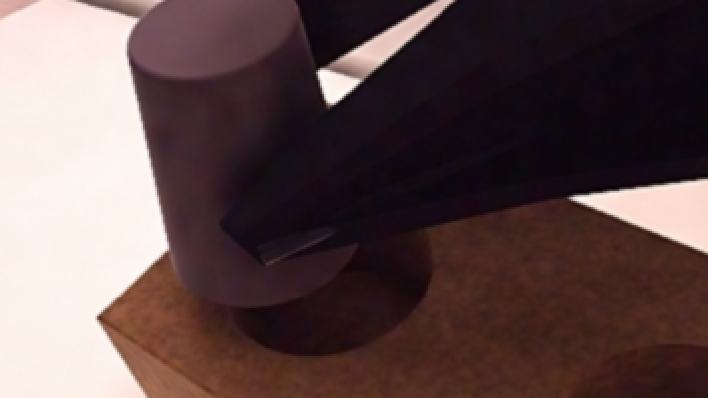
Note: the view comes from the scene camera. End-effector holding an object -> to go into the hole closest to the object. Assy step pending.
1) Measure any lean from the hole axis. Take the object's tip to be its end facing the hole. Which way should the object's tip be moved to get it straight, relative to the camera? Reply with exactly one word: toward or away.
away

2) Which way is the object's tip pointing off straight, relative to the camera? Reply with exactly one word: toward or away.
toward

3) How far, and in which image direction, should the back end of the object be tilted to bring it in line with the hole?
3.6° to the left

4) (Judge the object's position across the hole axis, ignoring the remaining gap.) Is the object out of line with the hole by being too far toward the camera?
No

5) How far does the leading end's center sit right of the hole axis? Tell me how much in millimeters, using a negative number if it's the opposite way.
-7.4

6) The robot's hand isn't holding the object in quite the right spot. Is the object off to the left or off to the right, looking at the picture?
It's off to the left.

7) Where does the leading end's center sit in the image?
[264, 234]

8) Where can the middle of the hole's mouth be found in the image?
[325, 268]

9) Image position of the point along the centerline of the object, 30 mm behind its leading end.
[220, 60]

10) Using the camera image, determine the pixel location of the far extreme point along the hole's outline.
[301, 198]

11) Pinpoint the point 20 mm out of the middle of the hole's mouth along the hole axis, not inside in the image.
[299, 173]

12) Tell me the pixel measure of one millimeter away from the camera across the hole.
4.8

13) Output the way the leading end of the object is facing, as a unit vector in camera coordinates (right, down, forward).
[0.17, 0.59, 0.79]

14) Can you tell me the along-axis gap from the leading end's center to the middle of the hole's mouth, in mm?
7.7 mm

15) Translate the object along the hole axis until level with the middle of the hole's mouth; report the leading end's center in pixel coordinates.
[276, 267]

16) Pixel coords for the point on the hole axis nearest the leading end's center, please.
[316, 235]

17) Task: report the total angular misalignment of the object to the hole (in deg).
4.3°
